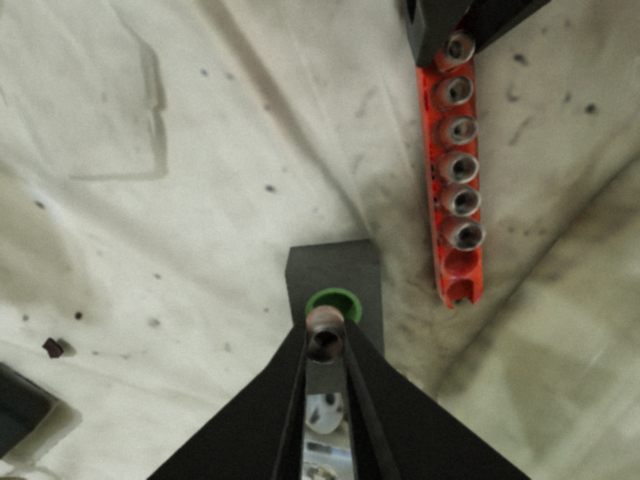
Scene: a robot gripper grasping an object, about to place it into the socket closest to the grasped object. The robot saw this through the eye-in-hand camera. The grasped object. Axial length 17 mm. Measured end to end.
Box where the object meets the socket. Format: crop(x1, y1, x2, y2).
crop(250, 260, 360, 370)
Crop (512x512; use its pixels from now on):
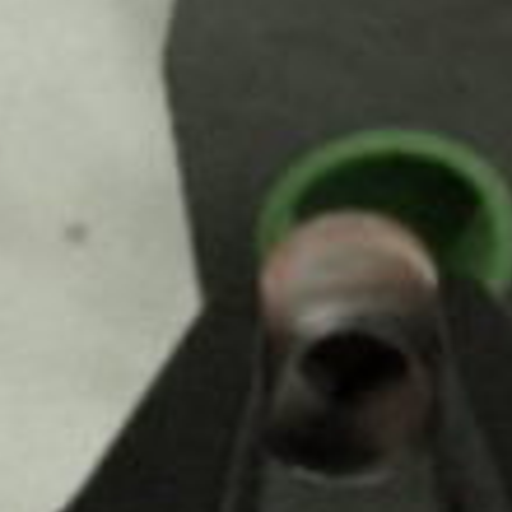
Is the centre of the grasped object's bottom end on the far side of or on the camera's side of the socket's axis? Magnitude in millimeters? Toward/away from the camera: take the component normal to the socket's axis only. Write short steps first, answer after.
Leading end at (350, 292), socket at (388, 243)
Gap along the axis ≈ 10.3 mm
Pushed straight in, it lands at (347, 221)
Its miss has a component of 23.7 px towards the camera
Scale that way ≈ 10.18 px/mm
Offset = 23.7 / 10.18 = 2.3 mm
Answer: 2.3 mm to the camera's side
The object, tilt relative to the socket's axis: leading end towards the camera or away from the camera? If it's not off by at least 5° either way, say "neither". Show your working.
Leading end at (350, 292)
10 mm back along its center line: (353, 351)
If it were straight, that would be at (352, 373)
The difference has a component of 20.7 px towards the camera
At about 11.59 px/mm, that's 20.7 / 11.59 = 1.8 mm
Its back end leans asin(1.8 / 10) = 10° that way, so its leading end points away from the camera
Answer: Away
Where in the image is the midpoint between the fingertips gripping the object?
(348, 343)
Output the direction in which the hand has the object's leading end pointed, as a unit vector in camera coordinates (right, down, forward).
[-0.01, -0.17, 0.98]
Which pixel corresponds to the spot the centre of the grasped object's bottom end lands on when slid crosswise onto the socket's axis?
(393, 315)
